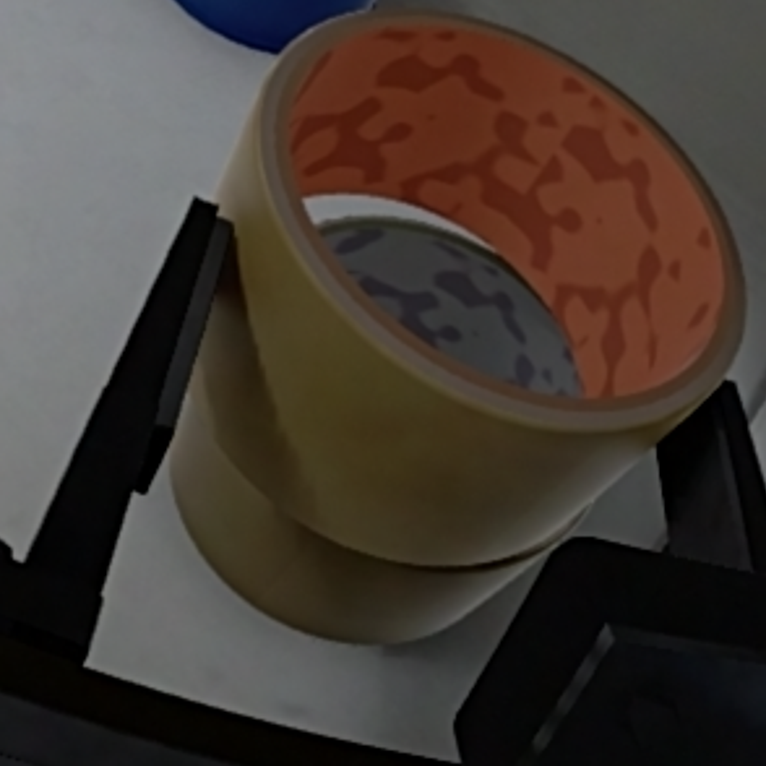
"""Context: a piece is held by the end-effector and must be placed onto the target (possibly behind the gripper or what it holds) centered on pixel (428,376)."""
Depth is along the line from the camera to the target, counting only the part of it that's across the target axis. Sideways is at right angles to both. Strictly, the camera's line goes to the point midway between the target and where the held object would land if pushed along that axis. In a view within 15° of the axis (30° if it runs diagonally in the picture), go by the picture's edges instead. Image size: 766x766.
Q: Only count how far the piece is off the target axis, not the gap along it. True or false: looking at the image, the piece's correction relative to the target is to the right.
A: True

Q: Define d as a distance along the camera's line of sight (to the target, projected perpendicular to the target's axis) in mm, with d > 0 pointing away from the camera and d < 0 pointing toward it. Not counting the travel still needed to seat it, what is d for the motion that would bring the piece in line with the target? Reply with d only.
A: 11

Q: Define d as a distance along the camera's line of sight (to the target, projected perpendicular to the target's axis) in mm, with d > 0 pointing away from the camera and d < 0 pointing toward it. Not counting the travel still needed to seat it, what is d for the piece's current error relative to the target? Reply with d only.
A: -11

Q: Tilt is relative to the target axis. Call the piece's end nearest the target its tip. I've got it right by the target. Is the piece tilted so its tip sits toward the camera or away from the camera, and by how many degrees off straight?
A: Tip toward the camera, 2°
